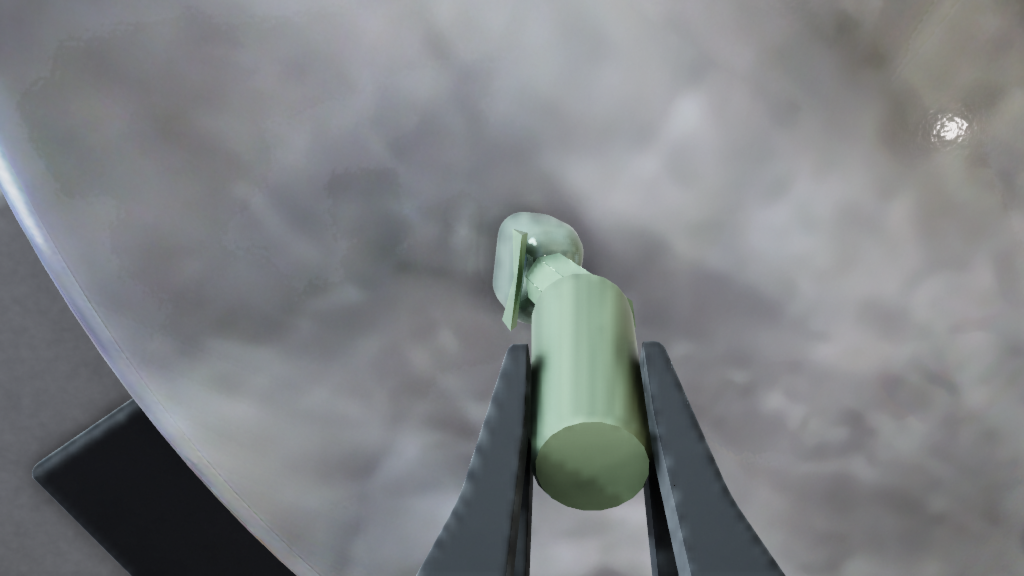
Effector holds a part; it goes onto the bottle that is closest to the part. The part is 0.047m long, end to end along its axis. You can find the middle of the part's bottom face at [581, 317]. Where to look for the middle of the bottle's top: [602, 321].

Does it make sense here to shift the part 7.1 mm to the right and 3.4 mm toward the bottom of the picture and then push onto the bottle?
Not yet. Tilt the part's back end 14° to the right and 14° toward the top of the picture, pivoting on its leading end. Then make that move, and slide it straight on.
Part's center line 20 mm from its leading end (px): [585, 370]
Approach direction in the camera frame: [-0.20, -0.22, 0.96]
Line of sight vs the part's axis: 29°
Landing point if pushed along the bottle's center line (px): [571, 308]
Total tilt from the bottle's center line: 20°
